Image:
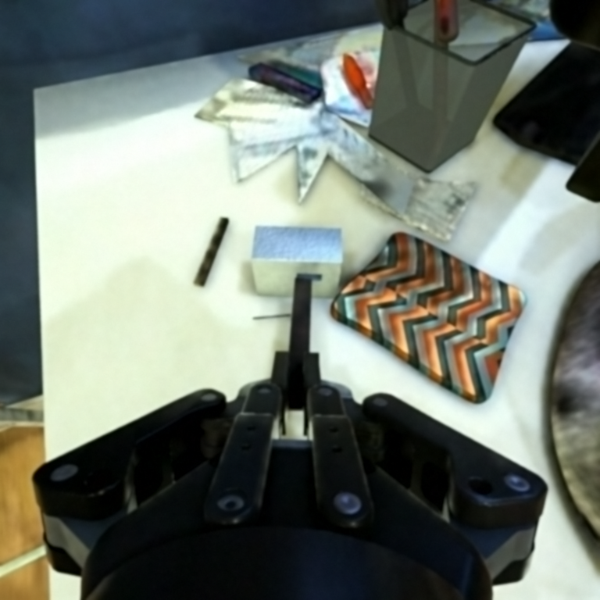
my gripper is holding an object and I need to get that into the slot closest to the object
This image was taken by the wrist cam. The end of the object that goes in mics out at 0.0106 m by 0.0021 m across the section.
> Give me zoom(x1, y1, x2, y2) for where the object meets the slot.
zoom(220, 220, 330, 330)
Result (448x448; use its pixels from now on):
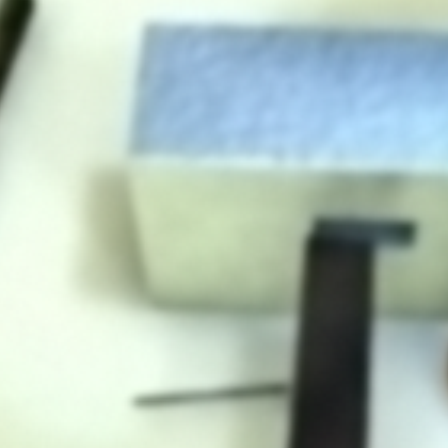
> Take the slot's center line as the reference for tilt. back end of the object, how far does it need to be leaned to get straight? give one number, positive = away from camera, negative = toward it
+11°
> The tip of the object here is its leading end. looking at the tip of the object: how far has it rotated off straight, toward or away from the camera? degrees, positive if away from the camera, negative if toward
+11°
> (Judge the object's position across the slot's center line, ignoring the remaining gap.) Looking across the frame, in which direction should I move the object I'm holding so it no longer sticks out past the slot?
To the right.
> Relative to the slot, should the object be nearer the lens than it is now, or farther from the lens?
Farther
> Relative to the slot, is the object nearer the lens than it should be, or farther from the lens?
Nearer
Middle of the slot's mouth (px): (364, 233)
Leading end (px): (339, 241)
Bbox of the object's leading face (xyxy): [303, 230, 375, 251]
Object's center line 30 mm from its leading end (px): (332, 398)
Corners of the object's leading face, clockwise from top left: (306, 230), (375, 242), (372, 251), (303, 240)
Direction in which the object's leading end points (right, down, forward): [0.04, -0.75, 0.66]
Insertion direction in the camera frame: [0.04, -0.86, 0.51]
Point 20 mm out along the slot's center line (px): (360, 347)
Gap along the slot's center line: 4.9 mm
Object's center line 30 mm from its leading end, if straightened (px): (331, 421)
